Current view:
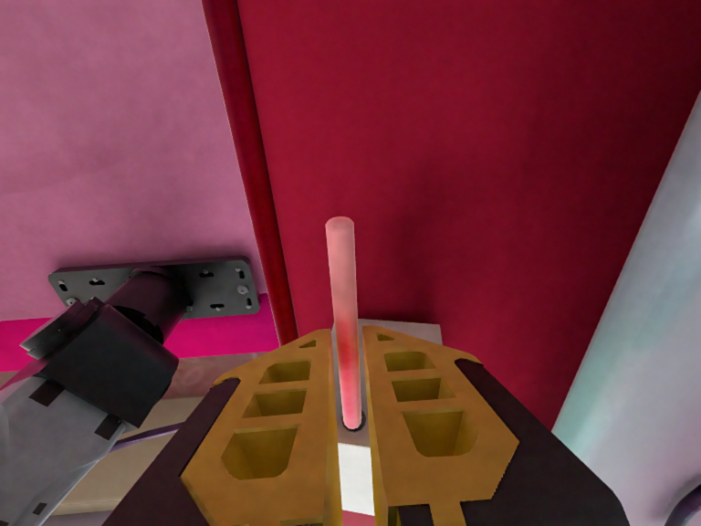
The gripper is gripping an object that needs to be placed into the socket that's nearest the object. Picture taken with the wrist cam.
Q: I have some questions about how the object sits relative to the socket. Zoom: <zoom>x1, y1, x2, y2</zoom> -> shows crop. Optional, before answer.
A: <zoom>300, 340, 430, 470</zoom>
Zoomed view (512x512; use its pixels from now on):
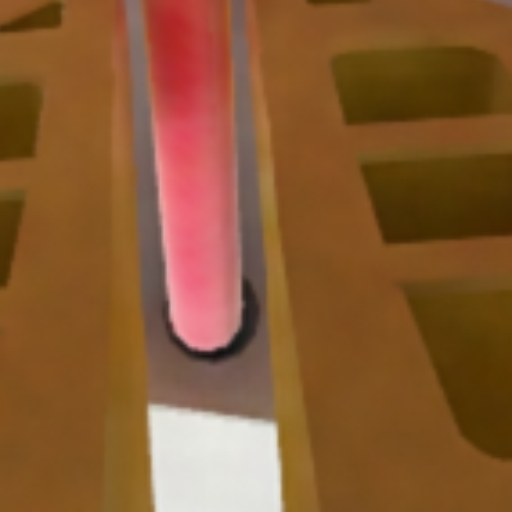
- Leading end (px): (206, 315)
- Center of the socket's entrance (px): (211, 311)
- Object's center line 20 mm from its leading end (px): (197, 180)
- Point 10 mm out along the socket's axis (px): (206, 249)
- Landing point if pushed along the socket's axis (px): (208, 339)
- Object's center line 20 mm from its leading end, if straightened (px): (195, 180)
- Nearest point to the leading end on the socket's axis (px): (209, 286)
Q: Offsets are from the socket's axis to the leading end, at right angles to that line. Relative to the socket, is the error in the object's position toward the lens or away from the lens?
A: Toward the lens
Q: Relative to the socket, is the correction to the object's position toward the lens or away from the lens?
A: Away from the lens
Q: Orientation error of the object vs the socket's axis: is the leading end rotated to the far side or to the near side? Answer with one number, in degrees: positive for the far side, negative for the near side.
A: 0
